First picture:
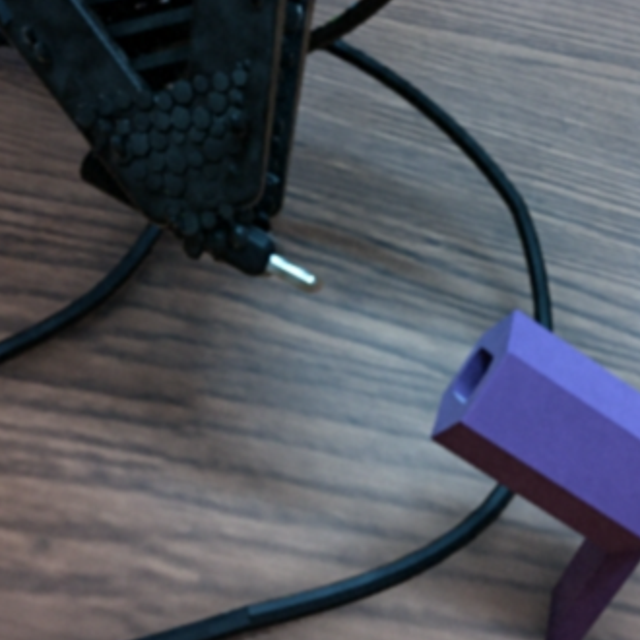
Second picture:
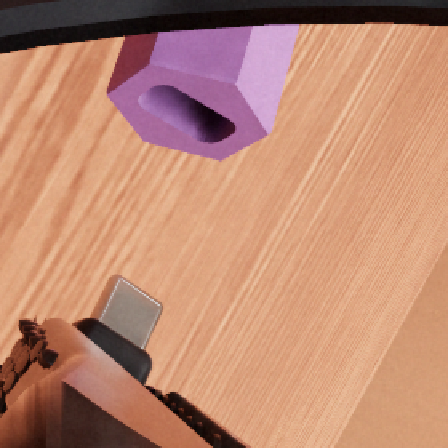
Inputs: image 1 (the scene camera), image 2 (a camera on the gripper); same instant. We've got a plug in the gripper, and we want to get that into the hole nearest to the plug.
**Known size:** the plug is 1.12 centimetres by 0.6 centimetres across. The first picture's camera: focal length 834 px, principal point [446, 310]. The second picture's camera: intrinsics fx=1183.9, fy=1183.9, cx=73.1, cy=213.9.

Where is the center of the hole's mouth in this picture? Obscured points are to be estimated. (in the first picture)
[472, 373]

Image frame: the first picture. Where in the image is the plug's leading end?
[319, 288]

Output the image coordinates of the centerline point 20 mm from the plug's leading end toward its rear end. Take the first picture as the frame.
[192, 218]

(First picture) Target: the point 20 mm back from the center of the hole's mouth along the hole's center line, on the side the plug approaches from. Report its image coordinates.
[357, 298]

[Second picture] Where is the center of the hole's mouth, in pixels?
[186, 114]

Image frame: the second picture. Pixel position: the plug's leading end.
[138, 288]

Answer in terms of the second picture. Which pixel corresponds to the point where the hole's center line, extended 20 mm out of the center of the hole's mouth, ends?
[147, 244]

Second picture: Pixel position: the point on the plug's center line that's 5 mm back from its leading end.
[122, 322]

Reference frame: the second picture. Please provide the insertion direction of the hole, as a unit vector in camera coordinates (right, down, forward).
[0.29, -0.85, 0.43]

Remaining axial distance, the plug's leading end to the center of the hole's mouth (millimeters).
25.3 mm

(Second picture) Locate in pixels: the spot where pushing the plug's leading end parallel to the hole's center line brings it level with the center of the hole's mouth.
[188, 124]

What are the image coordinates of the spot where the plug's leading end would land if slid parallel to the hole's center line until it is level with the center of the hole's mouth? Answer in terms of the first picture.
[467, 385]

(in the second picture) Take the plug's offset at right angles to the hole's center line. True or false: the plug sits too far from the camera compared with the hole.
True

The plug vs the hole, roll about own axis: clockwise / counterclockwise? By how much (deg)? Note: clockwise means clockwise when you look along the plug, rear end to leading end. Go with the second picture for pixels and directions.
0.3° counterclockwise

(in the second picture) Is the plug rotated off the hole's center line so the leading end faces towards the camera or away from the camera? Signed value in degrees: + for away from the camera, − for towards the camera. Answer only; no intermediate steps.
-1.1

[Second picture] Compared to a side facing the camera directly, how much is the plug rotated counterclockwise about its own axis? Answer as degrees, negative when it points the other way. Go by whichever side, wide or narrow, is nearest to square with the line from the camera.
-21.6

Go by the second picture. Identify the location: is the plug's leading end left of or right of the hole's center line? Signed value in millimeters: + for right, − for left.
0.5

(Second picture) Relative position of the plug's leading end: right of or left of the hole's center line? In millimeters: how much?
0.5 mm right

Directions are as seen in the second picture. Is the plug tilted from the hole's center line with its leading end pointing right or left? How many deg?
8.1° right

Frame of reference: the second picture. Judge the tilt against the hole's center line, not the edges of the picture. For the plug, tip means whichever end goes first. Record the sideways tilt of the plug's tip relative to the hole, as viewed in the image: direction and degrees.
Right, 8.1°
